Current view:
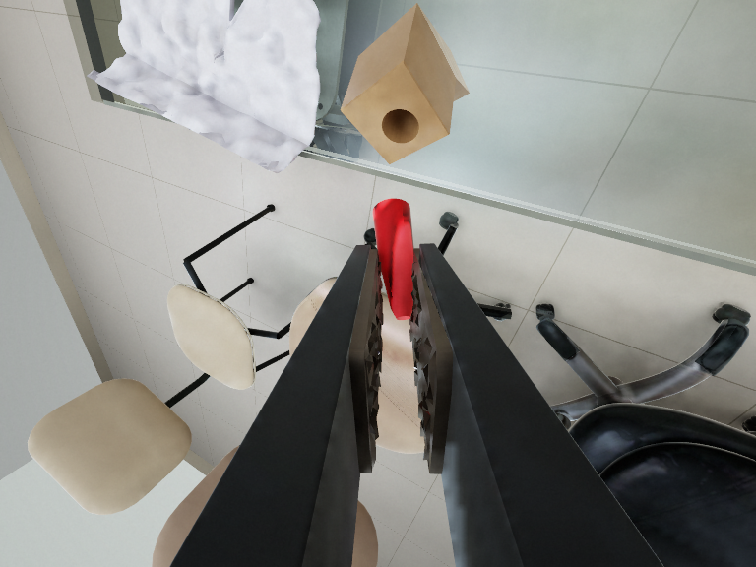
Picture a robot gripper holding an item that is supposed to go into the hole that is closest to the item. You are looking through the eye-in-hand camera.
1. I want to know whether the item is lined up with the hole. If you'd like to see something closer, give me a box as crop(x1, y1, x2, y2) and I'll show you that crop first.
crop(230, 70, 550, 390)
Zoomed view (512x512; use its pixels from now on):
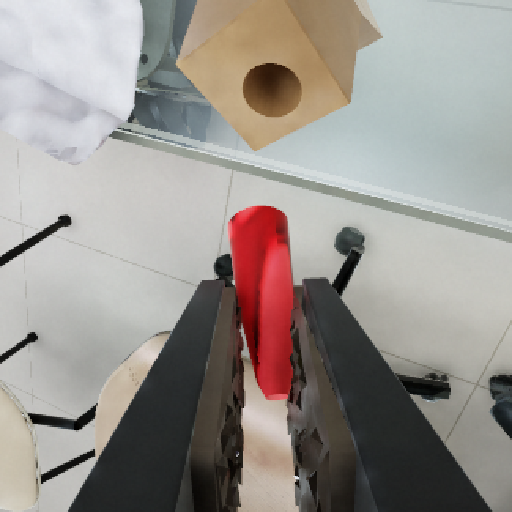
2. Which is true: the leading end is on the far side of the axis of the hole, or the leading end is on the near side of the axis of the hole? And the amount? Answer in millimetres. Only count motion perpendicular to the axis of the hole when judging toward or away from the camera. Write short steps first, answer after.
Leading end at [257, 226], hole at [271, 91]
Gap along the axis ≈ 32.6 mm
Pushed straight in, it lands at [282, 98]
Its miss has a component of 4.4 px to the far side
Scale that way ≈ 4.29 px/mm
Offset = 4.4 / 4.29 = 1.0 mm
Final answer: Far side, 1.0 mm
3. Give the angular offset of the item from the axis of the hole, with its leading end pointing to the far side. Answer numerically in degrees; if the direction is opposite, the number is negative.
3
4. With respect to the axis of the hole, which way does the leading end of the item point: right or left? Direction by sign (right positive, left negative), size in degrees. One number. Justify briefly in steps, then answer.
Leading end at [257, 226]
30 mm back along its center line: [275, 383]
If it were straight, that would be at [227, 382]
The difference has a component of 47.2 px right
At about 6.44 px/mm, that's 47.2 / 6.44 = 7.3 mm
Its rear end leans asin(7.3 / 30) = 14° that way, so its leading end points left
Final answer: -14
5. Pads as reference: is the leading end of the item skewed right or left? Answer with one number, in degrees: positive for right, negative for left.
-5
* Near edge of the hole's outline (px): [277, 63]
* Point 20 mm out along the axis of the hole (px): [256, 166]
